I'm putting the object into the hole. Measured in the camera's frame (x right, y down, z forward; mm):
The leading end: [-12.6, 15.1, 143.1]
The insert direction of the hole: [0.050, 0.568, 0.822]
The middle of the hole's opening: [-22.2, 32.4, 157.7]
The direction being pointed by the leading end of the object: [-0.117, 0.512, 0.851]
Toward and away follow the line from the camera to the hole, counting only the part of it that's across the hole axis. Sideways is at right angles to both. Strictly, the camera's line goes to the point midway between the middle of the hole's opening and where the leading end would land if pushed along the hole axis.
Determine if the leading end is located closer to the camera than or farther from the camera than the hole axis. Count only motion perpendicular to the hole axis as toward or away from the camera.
Farther

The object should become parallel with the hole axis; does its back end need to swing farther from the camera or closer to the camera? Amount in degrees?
7 degrees farther

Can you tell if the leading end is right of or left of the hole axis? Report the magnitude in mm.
12 mm right

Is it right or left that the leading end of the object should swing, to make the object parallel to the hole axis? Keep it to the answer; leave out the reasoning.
Right
